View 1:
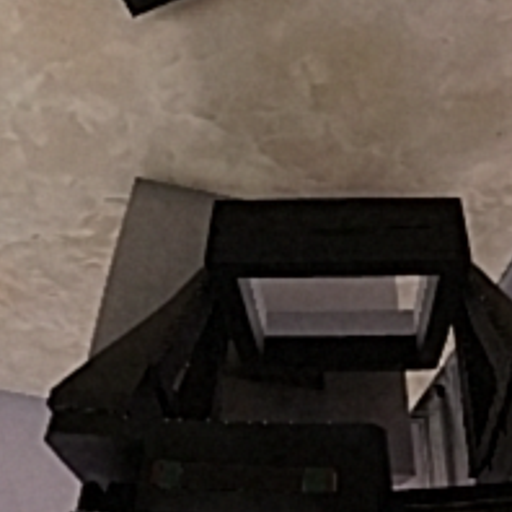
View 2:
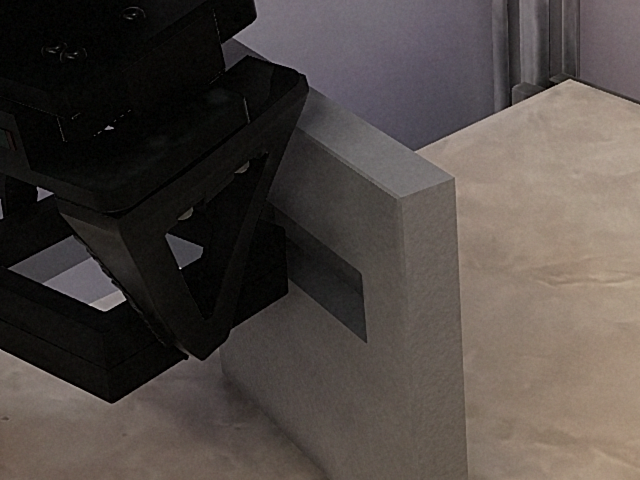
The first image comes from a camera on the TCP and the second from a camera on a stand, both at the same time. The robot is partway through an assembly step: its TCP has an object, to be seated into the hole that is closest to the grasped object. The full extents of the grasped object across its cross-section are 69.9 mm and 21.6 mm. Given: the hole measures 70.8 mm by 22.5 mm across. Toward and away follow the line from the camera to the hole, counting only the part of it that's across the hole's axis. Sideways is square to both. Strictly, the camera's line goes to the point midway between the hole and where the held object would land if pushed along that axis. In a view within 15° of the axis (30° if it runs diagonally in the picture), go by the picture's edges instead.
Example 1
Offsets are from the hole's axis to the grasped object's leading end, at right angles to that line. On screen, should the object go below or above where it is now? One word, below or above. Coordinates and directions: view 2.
below
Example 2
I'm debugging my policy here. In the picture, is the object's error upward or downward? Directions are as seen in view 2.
Upward
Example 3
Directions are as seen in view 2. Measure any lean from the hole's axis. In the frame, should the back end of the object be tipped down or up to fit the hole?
up
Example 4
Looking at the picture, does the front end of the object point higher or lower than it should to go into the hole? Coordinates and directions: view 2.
higher
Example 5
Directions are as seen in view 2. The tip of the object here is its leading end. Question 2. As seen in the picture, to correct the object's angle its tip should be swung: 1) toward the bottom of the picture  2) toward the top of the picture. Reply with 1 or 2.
1
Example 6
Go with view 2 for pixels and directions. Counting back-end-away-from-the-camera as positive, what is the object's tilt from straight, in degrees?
-19 degrees
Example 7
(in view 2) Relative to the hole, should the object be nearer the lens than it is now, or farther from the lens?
Nearer
